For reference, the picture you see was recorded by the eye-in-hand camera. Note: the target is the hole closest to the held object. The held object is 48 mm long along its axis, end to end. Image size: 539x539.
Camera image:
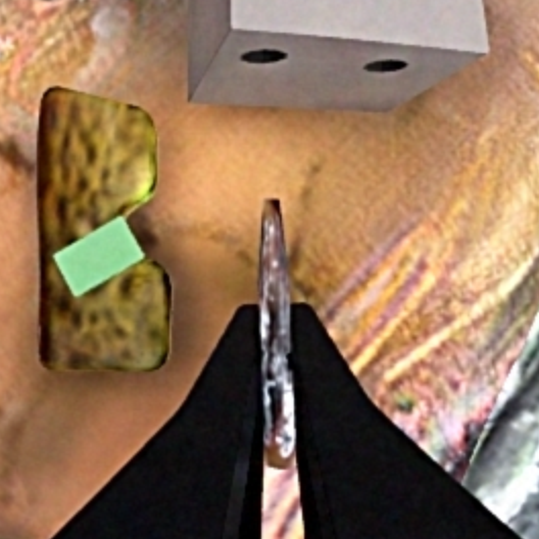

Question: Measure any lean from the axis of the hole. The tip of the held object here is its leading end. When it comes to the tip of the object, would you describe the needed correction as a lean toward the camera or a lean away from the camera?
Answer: Away
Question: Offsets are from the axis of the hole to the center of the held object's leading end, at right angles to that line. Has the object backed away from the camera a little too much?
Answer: Yes
